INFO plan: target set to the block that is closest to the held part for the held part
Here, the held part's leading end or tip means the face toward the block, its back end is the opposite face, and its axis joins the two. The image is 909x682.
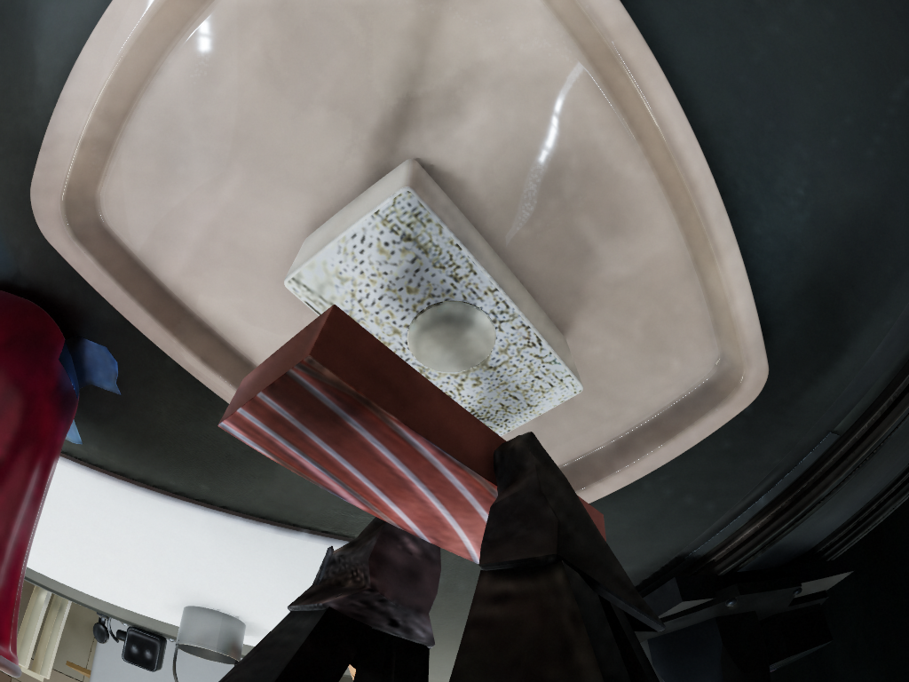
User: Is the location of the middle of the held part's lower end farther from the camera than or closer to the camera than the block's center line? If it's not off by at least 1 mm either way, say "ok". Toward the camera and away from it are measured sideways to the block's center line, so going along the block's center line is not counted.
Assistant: farther
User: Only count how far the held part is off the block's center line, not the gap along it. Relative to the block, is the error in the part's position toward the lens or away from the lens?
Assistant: Away from the lens
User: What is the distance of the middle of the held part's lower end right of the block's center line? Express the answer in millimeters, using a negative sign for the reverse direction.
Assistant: 0
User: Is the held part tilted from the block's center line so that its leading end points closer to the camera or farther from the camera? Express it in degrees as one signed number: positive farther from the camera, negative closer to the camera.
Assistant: -5
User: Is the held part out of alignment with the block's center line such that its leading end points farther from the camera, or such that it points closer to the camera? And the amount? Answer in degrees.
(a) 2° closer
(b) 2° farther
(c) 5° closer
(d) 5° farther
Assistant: c
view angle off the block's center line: 39°
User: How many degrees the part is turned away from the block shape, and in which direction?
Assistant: 3° counterclockwise
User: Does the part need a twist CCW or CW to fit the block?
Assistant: It needs a 3° twist CW.
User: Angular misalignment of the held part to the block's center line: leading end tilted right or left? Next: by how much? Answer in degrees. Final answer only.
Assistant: right, 5°
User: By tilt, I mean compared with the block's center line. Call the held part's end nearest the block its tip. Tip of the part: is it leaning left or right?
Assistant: Right.
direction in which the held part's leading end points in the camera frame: [0.04, -0.68, 0.73]
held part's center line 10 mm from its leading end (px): (451, 512)
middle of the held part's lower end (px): (454, 464)
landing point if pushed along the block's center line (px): (448, 353)
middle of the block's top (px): (449, 345)
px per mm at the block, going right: 4.3
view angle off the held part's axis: 58°
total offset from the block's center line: 2 mm
